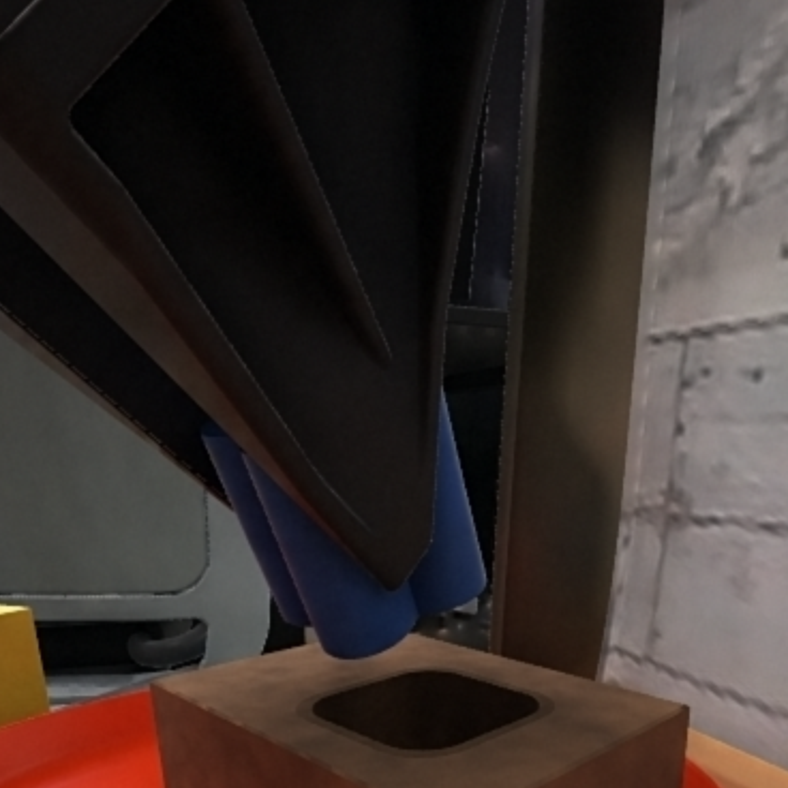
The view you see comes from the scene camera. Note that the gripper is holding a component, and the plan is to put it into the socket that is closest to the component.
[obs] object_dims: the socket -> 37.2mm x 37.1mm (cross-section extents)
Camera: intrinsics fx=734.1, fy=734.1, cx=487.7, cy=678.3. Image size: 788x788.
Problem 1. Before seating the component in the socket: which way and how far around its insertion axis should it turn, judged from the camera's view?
counterclockwise 11.4°
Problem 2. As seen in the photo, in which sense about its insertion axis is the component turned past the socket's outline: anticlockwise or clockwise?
clockwise
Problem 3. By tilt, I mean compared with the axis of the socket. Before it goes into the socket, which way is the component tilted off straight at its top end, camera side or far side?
Camera side
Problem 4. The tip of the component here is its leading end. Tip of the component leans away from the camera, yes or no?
Yes
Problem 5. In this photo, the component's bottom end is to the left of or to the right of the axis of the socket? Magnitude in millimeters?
8.1 mm left
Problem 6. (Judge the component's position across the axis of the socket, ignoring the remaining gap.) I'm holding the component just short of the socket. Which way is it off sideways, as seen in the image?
Left.
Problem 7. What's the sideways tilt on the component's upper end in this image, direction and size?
Left, 13.9°
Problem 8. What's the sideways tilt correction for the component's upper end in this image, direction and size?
Right, 13.9°
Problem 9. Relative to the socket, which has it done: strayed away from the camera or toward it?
away
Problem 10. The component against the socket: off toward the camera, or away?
away
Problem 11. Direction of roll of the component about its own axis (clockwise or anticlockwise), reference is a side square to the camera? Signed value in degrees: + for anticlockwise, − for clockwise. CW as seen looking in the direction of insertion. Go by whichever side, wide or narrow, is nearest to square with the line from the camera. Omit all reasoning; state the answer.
22.2
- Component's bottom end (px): (382, 595)
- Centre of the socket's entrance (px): (426, 704)
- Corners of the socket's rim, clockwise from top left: (292, 706), (430, 665), (558, 703), (420, 760)
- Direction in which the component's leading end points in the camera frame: [0.20, 0.78, 0.60]
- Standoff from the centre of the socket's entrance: 19.5 mm
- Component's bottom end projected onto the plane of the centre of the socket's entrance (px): (386, 685)
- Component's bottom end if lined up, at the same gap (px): (424, 608)
